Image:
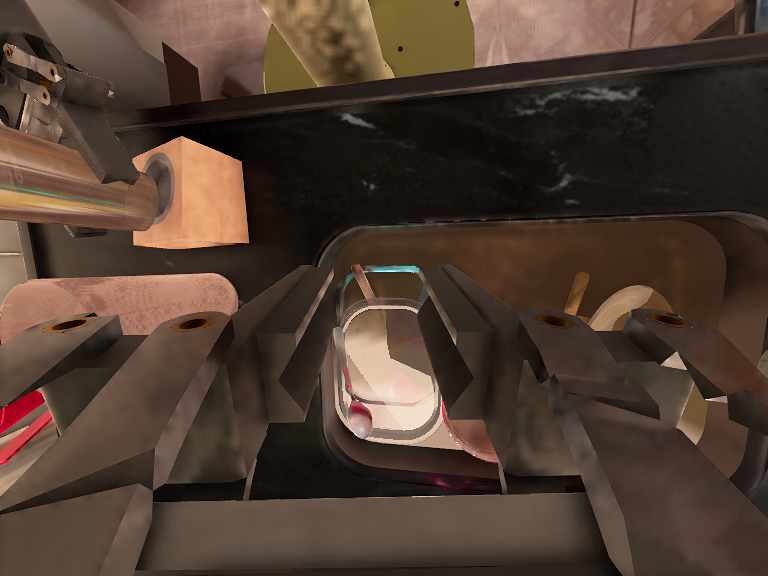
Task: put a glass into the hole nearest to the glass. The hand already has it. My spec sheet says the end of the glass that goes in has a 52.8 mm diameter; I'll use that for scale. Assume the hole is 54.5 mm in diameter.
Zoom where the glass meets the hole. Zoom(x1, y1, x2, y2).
zoom(0, 90, 320, 410)
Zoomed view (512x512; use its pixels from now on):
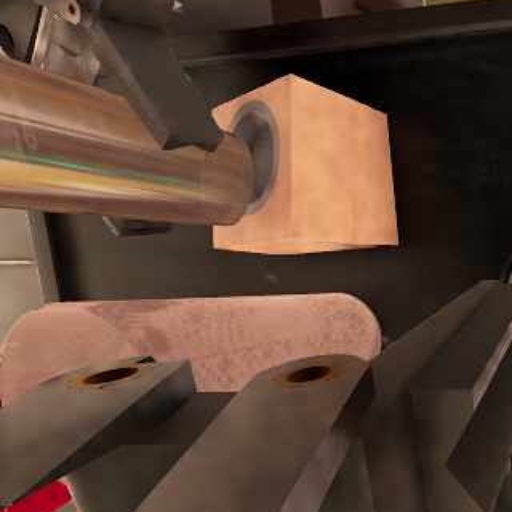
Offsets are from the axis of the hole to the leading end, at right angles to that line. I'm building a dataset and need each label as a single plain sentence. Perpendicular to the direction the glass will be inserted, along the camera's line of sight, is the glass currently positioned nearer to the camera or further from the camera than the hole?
It is positioned nearer to the camera.
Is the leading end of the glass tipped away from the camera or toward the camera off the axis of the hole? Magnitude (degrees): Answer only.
2 degrees toward
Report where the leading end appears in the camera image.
x=233, y=181
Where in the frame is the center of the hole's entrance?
x=249, y=158
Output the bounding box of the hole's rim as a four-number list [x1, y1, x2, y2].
[227, 111, 273, 204]
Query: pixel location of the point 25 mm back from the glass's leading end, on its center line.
x=175, y=169
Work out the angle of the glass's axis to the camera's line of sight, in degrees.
70
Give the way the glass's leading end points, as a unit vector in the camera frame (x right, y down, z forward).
[0.50, 0.00, 0.87]
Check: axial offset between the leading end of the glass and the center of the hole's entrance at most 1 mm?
No
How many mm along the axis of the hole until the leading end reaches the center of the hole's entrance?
10 mm
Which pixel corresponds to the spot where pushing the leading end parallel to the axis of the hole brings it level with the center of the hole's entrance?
x=254, y=186
